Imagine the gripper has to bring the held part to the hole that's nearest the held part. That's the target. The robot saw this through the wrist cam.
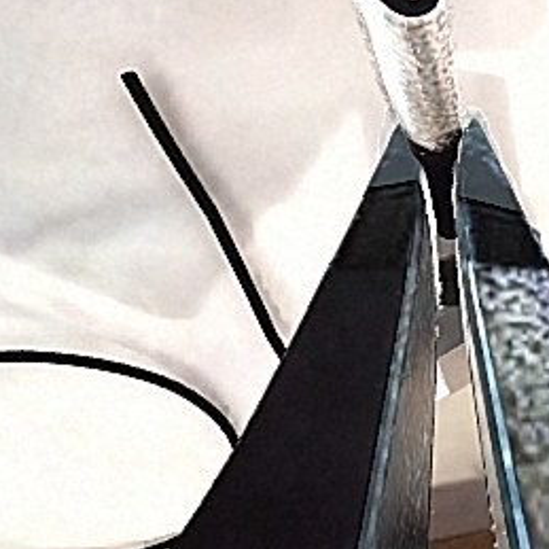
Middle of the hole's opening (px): [450, 279]
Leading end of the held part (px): [451, 226]
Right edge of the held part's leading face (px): [466, 223]
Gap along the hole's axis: 28 mm
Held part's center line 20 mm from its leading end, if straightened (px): [433, 145]
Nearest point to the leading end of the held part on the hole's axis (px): [430, 202]
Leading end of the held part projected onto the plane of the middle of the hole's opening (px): [466, 300]

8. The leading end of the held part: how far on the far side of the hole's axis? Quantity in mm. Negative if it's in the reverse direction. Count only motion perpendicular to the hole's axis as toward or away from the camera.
-5

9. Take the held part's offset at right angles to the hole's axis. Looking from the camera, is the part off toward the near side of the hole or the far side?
Near side

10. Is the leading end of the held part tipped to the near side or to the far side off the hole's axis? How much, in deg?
1 deg to the near side

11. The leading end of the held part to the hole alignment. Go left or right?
Left
